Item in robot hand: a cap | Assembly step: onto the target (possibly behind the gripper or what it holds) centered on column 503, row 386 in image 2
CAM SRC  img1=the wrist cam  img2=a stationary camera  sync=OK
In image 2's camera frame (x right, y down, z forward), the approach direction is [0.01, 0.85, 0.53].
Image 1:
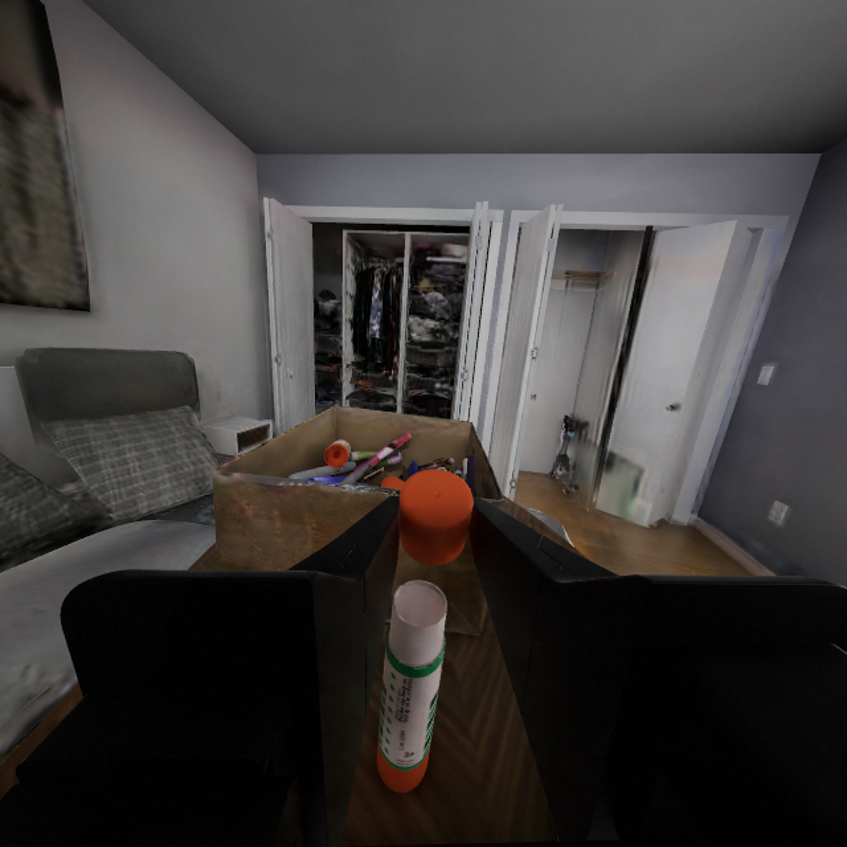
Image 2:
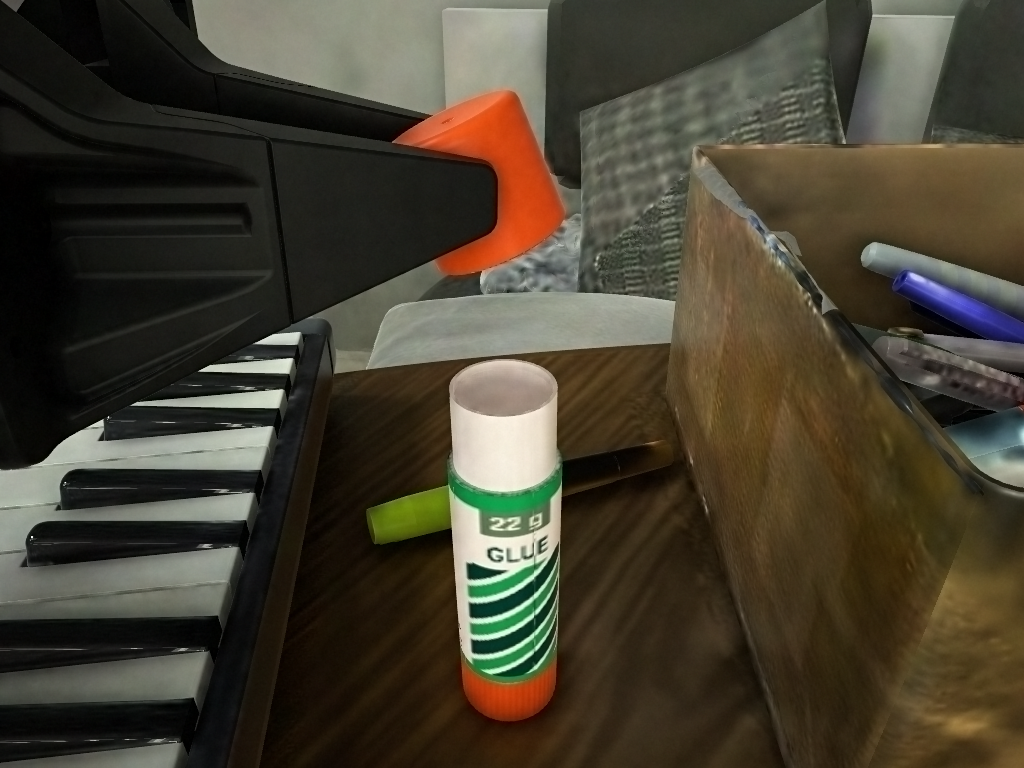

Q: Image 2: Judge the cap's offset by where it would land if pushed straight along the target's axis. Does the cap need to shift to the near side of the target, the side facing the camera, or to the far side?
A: far

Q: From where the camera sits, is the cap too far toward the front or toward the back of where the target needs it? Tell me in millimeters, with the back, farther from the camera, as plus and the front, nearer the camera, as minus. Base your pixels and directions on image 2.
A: -2 mm

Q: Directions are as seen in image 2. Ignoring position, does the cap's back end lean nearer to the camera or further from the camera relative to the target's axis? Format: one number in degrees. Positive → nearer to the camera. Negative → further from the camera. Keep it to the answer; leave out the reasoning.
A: -2

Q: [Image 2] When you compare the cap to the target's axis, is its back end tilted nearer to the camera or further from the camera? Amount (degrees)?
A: further, 2 degrees

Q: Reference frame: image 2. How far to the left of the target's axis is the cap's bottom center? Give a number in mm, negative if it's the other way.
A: 0

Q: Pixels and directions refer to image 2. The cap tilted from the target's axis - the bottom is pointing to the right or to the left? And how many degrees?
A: right, 22 degrees

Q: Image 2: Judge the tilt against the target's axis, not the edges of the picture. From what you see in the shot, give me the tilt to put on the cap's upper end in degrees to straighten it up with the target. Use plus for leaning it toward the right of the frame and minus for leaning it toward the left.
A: 22°
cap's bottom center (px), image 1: [432, 532]
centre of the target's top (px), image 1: [420, 601]
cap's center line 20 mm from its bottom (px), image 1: [436, 500]
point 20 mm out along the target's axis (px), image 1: [424, 561]
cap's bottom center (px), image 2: [501, 239]
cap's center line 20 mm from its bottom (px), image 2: [455, 137]
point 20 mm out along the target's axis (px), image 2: [501, 300]
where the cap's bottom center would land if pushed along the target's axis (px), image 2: [504, 390]
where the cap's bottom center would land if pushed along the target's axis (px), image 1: [424, 601]

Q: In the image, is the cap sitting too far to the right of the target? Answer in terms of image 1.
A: Yes
